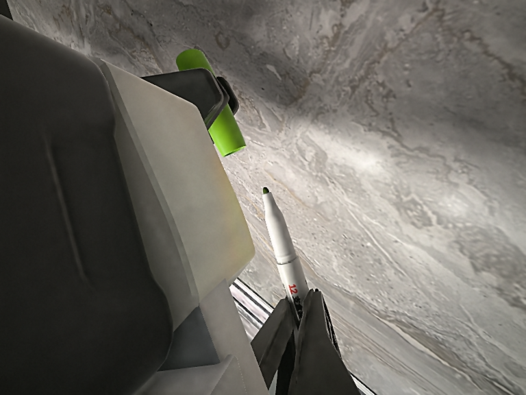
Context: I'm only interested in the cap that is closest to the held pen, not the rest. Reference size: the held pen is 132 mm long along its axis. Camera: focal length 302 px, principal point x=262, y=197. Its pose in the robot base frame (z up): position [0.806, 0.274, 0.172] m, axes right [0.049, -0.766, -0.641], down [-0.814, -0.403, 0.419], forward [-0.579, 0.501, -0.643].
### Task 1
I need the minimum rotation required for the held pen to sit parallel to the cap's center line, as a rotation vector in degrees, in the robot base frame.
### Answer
[4, -5, 5]
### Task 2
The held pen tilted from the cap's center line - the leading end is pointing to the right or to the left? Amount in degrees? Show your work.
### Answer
Leading end at x=264, y=186
30 mm back along its center line: x=285, y=254
If it were straight, that would be at x=294, y=250
The difference has a component of 9.9 px to the left
At about 2.35 px/mm, that's 9.9 / 2.35 = 4.2 mm
Its back end leans asin(4.2 / 30) = 8° that way, so its leading end points to the right
Answer: 8 degrees right
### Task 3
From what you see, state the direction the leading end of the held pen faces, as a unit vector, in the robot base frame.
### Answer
[0.80, 0.57, -0.15]
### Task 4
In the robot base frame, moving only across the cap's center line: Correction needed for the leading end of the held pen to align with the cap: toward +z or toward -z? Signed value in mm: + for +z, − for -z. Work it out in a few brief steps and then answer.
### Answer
Move to the right ≈ -4.9 mm, along [0.40, -0.52, -0.76]
Move further from the camera ≈ 0.1 mm, along [-0.51, 0.56, -0.65]
z: -4.9 × -0.76 + 0.1 × -0.65 = 3.7 mm
Answer: 3.7
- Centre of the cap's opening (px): x=234, y=151
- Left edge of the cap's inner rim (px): x=224, y=156
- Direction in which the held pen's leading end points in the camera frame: [-0.30, -0.95, -0.08]
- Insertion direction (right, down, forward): [-0.43, -0.90, -0.09]
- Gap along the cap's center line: 18.5 mm
